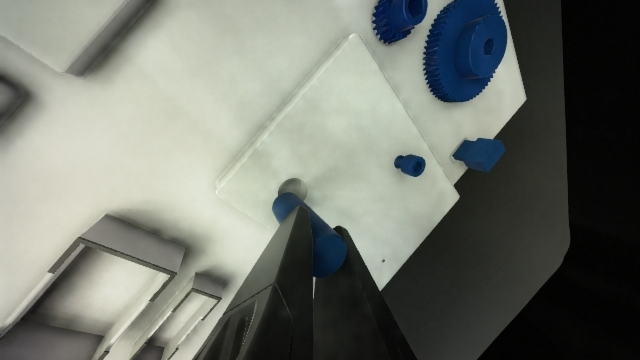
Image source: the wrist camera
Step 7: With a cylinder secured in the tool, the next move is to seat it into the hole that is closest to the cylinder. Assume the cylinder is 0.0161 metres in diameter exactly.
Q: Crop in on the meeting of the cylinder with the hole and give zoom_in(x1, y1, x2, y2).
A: zoom_in(230, 150, 370, 290)
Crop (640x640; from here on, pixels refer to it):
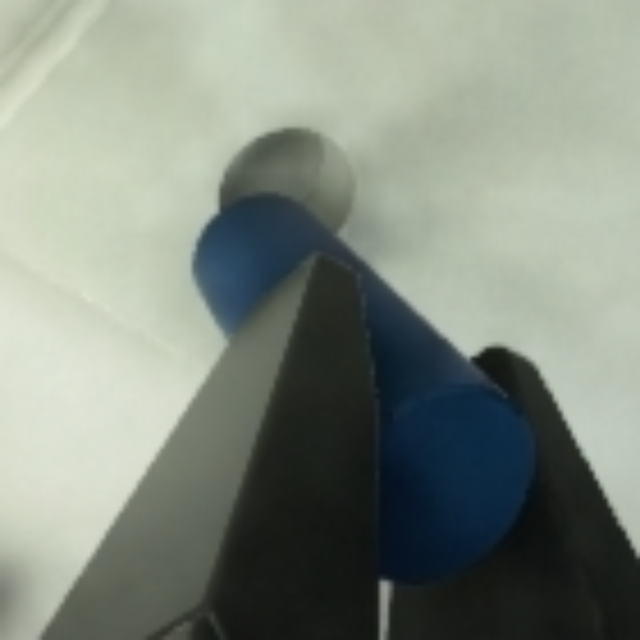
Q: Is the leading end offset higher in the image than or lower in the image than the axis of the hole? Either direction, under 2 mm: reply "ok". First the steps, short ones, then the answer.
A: Leading end at (259, 257), hole at (289, 195)
Gap along the axis ≈ 2.8 mm
Pushed straight in, it lands at (254, 247)
Its miss has a component of 46.1 px down in the image
Scale that way ≈ 7.6 px/mm
Offset = 46.1 / 7.6 = 6.1 mm
=> Lower
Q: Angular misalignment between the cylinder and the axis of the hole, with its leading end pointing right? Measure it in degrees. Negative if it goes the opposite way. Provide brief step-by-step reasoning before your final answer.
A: Leading end at (259, 257)
30 mm back along its center line: (349, 371)
If it were straight, that would be at (335, 394)
The difference has a component of 14.9 px right
At about 10.82 px/mm, that's 14.9 / 10.82 = 1.4 mm
Its tail end leans asin(1.4 / 30) = 3° that way, so its leading end points left
=> -3
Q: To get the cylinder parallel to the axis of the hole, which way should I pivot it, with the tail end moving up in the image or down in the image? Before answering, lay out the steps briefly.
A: Leading end at (259, 257)
30 mm back along its center line: (349, 371)
If it were straight, that would be at (335, 394)
The difference has a component of 19.8 px up in the image
At about 9.53 px/mm, that's 19.8 / 9.53 = 2.1 mm
Its tail end leans asin(2.1 / 30) = 4° that way, so its leading end points down in the image
=> Down
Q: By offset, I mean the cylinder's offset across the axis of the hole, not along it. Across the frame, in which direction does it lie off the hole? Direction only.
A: left
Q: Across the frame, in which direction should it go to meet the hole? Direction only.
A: right
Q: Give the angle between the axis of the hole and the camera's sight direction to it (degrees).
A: 26
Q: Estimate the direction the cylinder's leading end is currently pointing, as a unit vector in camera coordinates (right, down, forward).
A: [-0.41, -0.23, 0.88]
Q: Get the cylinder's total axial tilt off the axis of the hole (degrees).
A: 5
